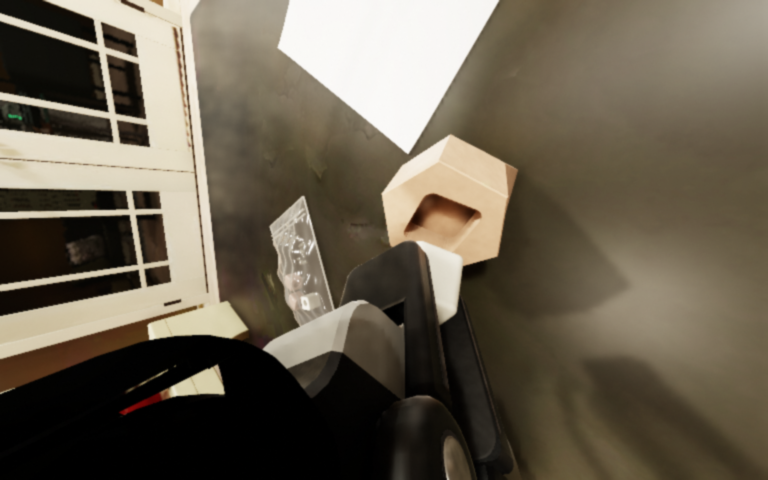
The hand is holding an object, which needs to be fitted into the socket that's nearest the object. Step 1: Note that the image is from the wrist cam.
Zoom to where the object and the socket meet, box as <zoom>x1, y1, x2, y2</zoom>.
<zoom>370, 170, 510, 310</zoom>
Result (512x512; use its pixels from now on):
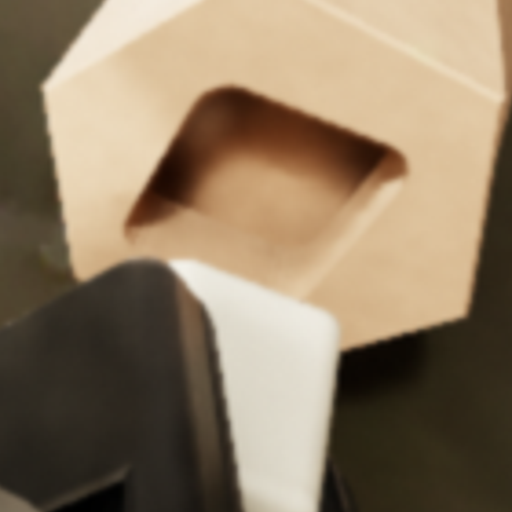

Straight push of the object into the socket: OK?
Not yet. Tilt the object's rear end 4° nearer to the camera, pivoting on its leading end. Then push it straight in.
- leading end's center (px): (211, 342)
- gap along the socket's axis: 20.0 mm
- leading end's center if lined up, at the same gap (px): (212, 343)
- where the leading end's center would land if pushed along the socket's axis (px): (252, 203)
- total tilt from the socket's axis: 4°
